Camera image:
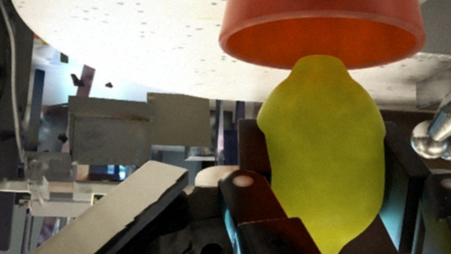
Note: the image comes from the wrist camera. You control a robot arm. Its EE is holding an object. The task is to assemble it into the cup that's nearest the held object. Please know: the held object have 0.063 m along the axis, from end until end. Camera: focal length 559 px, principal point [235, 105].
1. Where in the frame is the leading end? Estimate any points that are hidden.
[319, 56]
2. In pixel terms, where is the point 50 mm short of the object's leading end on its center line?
[319, 226]
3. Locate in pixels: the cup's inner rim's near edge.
[319, 17]
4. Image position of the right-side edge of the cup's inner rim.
[416, 48]
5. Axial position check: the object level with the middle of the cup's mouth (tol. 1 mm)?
Yes
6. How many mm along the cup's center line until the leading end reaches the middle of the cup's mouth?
0.4 mm
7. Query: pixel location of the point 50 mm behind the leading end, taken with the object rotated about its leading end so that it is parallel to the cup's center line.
[317, 226]
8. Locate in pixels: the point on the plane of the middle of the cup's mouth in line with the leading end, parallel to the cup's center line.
[319, 55]
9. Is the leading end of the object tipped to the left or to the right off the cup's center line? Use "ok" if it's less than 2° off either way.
ok
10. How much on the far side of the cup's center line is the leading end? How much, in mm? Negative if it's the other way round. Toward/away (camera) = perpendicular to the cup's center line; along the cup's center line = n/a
7.6
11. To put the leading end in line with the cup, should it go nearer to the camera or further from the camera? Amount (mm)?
Nearer, 7.6 mm
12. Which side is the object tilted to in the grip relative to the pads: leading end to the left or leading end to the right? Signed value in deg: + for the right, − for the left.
1
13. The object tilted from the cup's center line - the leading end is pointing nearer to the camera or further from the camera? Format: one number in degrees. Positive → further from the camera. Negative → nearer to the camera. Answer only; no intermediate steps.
0
